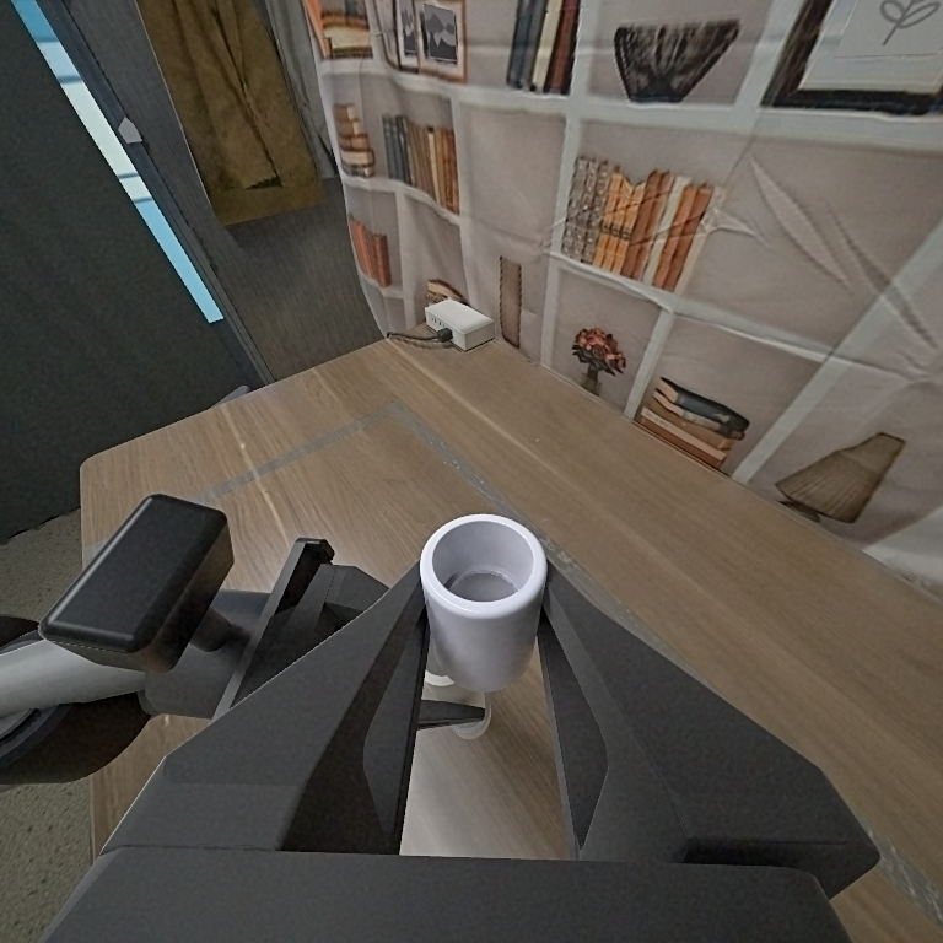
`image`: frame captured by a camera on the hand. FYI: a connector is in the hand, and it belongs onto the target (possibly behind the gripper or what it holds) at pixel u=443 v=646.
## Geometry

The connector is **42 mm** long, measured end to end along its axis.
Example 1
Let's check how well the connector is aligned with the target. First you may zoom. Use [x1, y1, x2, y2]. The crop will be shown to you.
[390, 540, 610, 760]
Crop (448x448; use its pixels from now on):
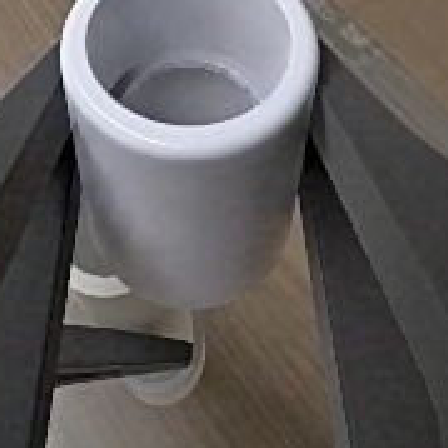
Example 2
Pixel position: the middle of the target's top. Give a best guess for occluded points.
(108, 215)
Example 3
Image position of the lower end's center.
(189, 200)
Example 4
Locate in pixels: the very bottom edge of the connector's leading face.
(192, 312)
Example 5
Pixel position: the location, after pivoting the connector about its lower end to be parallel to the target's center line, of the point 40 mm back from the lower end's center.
(181, 104)
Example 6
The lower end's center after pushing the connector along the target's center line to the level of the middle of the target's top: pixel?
(191, 226)
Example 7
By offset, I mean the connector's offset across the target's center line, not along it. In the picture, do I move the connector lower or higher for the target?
Move it higher in the picture.
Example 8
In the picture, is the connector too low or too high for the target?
It's too low in the picture.
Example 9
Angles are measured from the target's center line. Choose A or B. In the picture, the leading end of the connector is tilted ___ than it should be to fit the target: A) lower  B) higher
A
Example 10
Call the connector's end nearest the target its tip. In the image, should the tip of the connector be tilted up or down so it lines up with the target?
up
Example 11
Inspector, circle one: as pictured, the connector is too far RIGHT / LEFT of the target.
Right
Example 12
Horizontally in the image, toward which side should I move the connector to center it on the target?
The left.
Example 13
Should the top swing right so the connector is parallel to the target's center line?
No
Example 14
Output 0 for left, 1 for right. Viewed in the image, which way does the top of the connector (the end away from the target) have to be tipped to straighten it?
0
